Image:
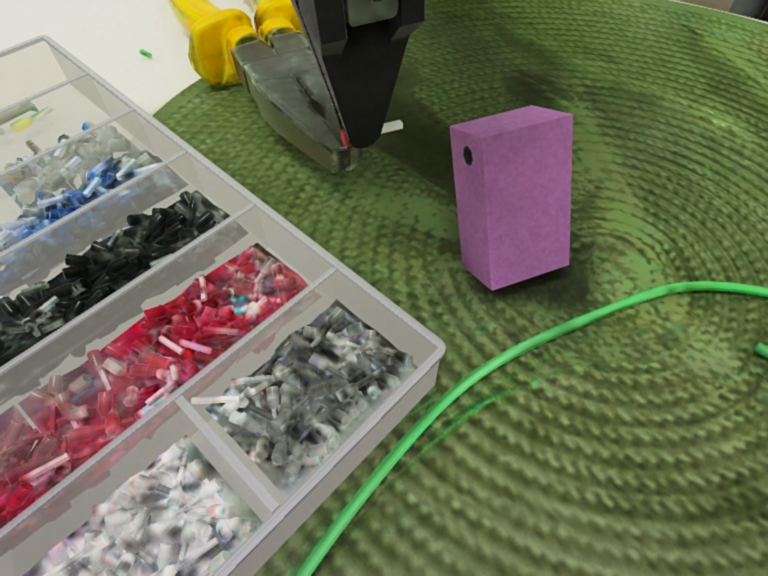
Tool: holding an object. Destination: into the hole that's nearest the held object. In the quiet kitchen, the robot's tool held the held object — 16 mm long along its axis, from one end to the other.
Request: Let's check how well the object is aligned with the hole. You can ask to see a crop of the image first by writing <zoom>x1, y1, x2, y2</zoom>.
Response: <zoom>330, 0, 520, 190</zoom>
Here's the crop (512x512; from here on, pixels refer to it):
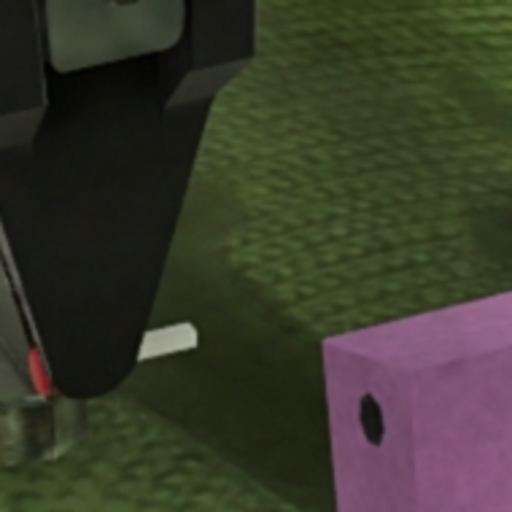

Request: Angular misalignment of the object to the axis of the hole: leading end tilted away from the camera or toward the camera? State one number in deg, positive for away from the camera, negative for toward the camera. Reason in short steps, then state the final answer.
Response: If it were straight, the object would be seen about 71° from end-on
It's seen about 70° from end-on
Its back end leans 71 - 70 = 1° toward the camera, so its leading end points away from the camera
Answer: 1

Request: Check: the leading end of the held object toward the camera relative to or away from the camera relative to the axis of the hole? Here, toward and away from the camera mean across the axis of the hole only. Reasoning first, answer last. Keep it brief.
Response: Leading end at x=193, y=334, hole at x=371, y=419
Gap along the axis ≈ 18.9 mm
Pushed straight in, it lands at x=375, y=290
Its miss has a component of 28.9 px toward the camera
Scale that way ≈ 4.5 px/mm
Offset = 28.9 / 4.5 = 6.4 mm
Answer: toward

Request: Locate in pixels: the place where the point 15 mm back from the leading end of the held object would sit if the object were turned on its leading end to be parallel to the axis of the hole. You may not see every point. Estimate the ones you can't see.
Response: x=40, y=372

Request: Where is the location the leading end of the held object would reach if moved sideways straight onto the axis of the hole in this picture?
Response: x=201, y=465
